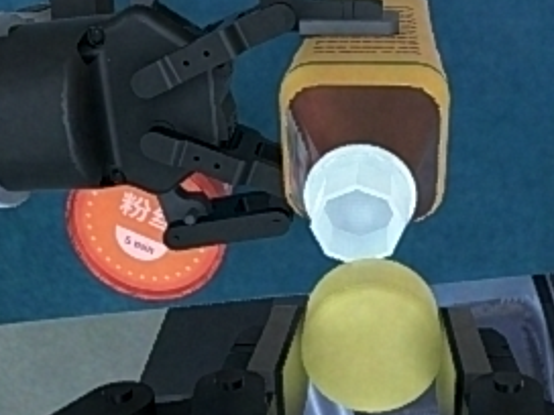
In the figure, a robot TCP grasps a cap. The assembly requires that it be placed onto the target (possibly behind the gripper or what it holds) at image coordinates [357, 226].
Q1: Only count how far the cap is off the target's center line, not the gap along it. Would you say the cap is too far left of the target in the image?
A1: No

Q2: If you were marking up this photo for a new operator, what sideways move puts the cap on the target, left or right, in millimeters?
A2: Left, 5.0 mm

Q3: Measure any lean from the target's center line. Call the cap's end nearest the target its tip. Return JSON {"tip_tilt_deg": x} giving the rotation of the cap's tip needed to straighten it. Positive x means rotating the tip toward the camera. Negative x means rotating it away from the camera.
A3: {"tip_tilt_deg": 14}

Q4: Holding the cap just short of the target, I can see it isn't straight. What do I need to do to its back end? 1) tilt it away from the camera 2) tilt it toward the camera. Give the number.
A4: 1

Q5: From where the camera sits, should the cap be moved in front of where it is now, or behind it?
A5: in front

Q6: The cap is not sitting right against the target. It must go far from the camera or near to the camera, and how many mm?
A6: Near to the camera, by 4.5 mm.

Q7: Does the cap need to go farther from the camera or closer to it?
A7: Closer to the camera, by 4.5 mm.
